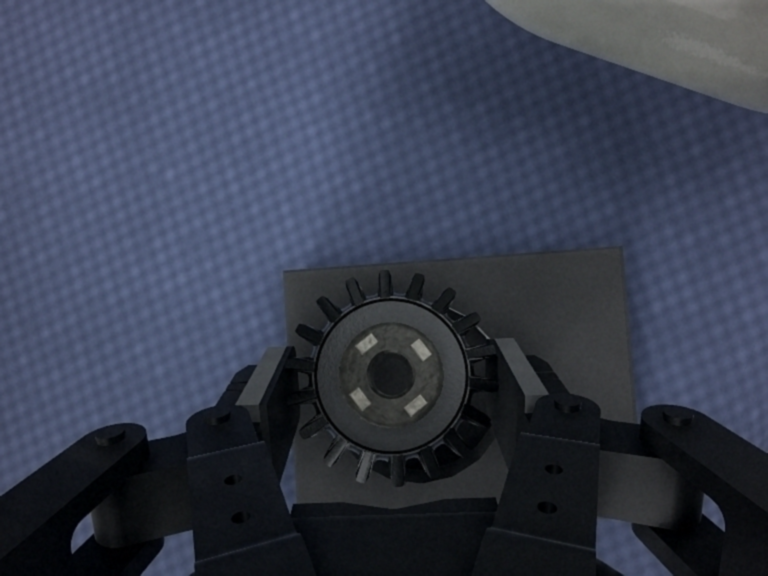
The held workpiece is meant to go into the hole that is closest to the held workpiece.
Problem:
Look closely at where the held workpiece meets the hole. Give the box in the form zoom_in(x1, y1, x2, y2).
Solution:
zoom_in(160, 136, 600, 576)
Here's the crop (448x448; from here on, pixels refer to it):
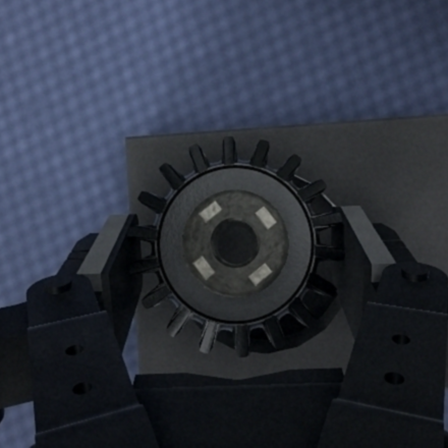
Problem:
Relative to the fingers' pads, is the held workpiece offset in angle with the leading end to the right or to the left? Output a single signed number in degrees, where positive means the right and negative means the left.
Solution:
0
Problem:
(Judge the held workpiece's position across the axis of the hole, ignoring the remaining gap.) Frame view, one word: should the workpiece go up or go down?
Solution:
down
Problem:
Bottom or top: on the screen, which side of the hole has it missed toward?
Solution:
top
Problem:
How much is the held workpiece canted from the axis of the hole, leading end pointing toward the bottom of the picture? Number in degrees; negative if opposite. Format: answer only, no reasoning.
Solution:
9
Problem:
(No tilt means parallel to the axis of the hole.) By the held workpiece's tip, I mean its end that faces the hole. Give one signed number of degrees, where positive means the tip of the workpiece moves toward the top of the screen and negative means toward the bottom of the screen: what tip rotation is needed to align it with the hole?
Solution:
9
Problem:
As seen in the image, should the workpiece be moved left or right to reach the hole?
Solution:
Right
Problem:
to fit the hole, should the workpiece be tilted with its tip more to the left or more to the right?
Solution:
right
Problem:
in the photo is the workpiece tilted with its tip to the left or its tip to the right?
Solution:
left
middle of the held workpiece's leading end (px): (236,245)
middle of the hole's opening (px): (260,260)
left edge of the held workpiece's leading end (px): (139,244)
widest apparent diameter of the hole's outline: 187 px
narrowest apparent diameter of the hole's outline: 182 px
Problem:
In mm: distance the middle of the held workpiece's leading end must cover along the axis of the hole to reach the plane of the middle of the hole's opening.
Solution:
Can't tell exactly when looking along the axis: probably 4 to 22 mm. A side view would help.
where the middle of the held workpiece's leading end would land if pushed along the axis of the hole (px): (238,240)
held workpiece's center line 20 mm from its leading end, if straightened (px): (230,255)
